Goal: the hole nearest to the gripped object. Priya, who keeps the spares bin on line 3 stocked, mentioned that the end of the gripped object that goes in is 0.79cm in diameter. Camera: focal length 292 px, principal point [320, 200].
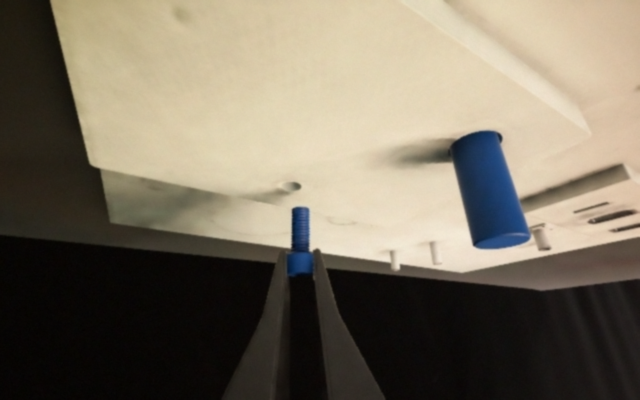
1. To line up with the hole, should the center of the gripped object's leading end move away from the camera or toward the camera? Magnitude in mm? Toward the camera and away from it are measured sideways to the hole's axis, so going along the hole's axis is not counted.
toward, 2.2 mm
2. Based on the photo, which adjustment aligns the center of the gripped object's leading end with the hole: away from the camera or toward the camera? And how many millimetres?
toward, 2.2 mm
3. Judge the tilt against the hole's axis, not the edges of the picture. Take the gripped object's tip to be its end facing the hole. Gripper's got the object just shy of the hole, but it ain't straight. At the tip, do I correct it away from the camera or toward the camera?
Away
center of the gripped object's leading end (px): [300, 209]
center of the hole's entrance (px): [291, 186]
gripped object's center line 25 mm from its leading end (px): [300, 267]
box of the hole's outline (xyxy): [281, 182, 301, 191]
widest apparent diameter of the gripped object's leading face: 18 px
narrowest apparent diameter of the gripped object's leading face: 6 px
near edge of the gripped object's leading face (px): [301, 206]
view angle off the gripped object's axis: 70.5°
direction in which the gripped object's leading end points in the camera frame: [-0.02, -0.93, 0.36]
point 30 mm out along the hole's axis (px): [288, 253]
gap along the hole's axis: 10.0 mm
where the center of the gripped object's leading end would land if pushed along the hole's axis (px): [301, 189]
